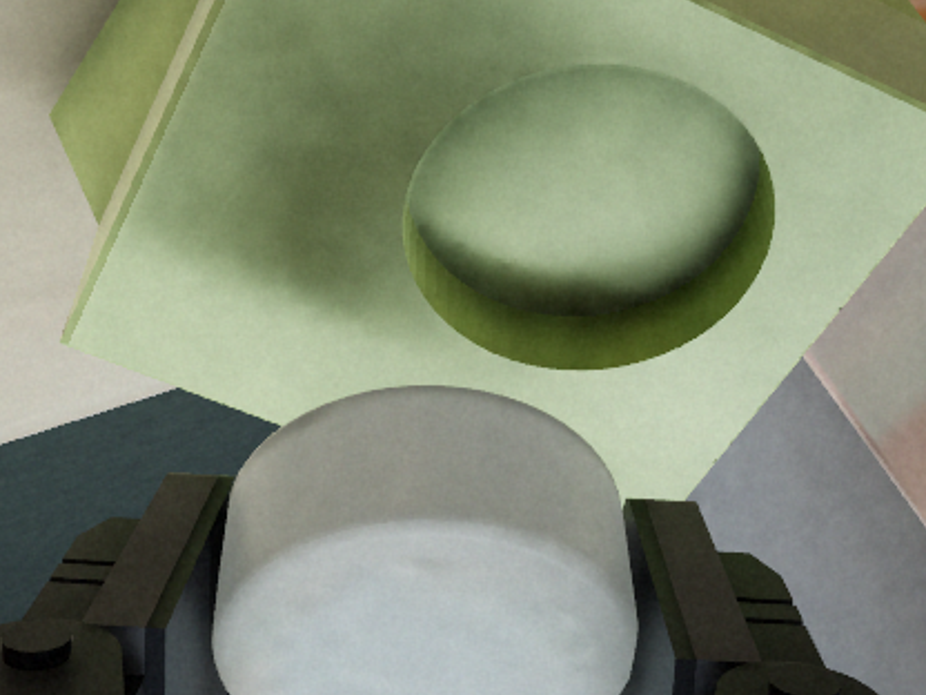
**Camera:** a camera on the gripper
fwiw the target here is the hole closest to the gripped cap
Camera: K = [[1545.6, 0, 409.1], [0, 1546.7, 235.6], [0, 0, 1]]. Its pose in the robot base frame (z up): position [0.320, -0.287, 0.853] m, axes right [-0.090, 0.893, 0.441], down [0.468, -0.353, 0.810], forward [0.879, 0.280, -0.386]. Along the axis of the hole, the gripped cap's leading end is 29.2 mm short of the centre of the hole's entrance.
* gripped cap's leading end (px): [423, 520]
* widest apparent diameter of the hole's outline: 373 px
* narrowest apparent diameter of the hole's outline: 304 px
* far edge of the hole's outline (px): [588, 370]
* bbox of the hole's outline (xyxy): [403, 65, 775, 369]
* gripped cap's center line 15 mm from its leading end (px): [424, 648]
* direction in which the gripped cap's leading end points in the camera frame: [0.00, -0.64, 0.77]
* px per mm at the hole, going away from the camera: 7.6
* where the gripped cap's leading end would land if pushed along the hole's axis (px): [428, 335]
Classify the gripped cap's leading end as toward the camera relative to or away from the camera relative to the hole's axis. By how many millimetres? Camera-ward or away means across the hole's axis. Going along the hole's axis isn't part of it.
away, 14.1 mm
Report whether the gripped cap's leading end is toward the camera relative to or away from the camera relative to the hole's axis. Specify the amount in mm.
away, 14.1 mm
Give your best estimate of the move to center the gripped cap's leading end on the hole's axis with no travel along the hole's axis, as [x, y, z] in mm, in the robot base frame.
[-15.3, 17.1, 1.1]
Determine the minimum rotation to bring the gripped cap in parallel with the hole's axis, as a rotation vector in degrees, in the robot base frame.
[2, -4, -2]
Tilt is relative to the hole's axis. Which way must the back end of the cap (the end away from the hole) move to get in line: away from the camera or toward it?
Toward it
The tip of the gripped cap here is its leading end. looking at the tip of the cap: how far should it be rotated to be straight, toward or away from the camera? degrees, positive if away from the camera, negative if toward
+5°
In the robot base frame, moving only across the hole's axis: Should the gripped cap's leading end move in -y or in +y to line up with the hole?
+y
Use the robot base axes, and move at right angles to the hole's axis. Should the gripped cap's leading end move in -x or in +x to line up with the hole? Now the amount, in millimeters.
-x, 15.3 mm
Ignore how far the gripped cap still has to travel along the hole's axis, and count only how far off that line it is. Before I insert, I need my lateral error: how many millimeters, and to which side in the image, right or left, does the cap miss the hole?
18.2 mm, left
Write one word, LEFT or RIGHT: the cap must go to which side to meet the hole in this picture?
RIGHT
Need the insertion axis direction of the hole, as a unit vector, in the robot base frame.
[0.45, 0.45, -0.77]
